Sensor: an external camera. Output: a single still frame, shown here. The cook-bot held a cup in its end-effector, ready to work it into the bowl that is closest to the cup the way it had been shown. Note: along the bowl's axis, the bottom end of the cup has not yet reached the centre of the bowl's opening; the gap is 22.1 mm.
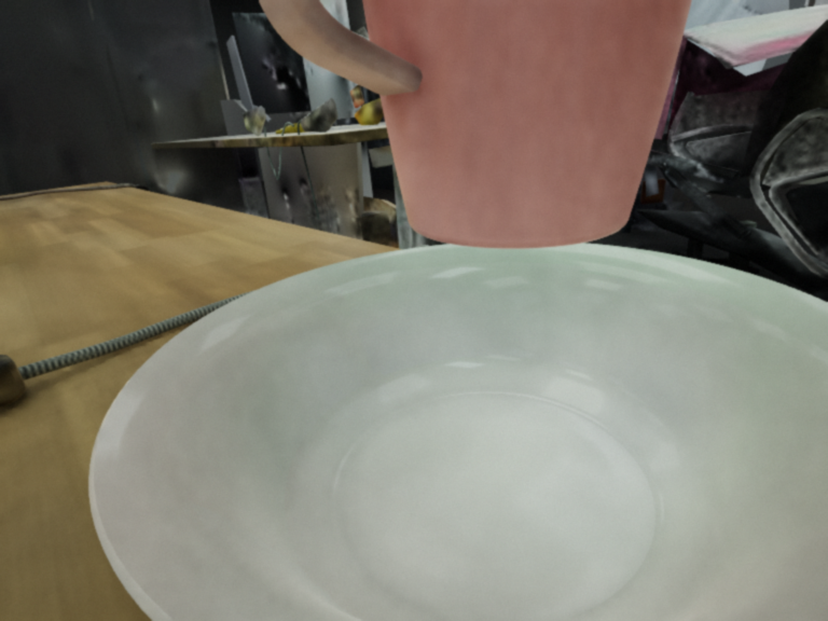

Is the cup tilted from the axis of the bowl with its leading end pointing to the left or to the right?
left
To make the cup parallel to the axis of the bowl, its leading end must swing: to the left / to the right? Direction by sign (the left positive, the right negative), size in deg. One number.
-1.7
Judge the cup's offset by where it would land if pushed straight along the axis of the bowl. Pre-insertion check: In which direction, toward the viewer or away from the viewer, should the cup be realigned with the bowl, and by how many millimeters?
Toward the viewer, 12 mm
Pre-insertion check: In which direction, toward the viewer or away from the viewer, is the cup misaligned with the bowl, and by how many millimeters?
Away from the viewer, 12 mm
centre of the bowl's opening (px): (482, 329)
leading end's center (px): (513, 222)
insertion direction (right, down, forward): [0.08, 0.92, 0.38]
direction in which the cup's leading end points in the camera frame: [0.05, 0.92, 0.39]
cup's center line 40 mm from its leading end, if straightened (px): (512, 28)
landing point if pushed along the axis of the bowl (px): (513, 308)
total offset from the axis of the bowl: 14 mm
